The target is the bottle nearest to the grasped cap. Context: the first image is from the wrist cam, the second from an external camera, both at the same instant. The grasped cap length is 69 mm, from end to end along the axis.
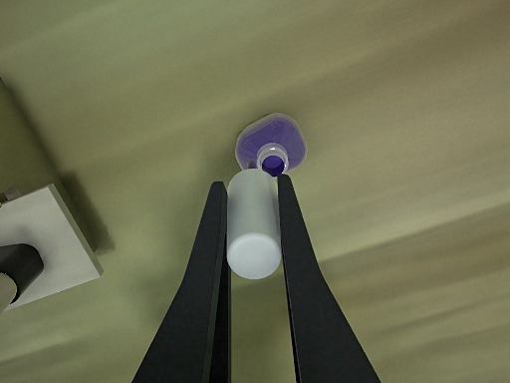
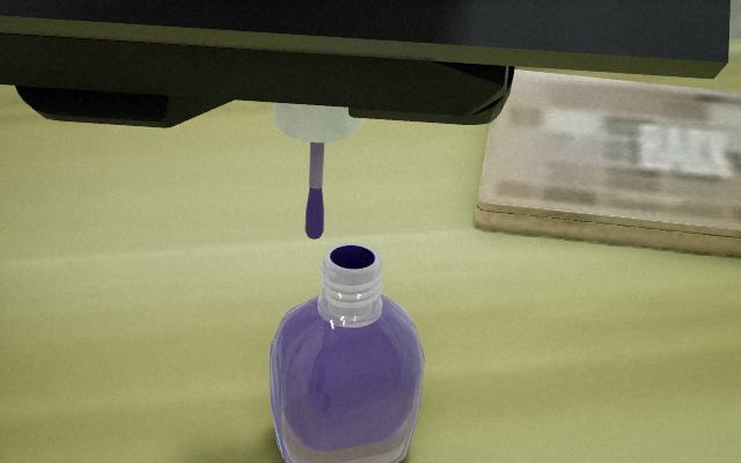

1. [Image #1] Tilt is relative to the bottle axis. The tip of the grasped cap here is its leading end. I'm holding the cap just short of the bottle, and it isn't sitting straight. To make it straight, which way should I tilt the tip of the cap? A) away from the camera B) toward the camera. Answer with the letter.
A
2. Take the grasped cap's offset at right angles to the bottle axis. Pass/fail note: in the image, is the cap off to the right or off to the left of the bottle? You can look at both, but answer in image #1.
Off to the left
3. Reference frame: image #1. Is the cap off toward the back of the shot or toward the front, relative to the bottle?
Toward the front
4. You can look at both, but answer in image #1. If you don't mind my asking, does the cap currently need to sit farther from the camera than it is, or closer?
farther
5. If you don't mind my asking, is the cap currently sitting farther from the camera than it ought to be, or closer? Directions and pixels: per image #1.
closer
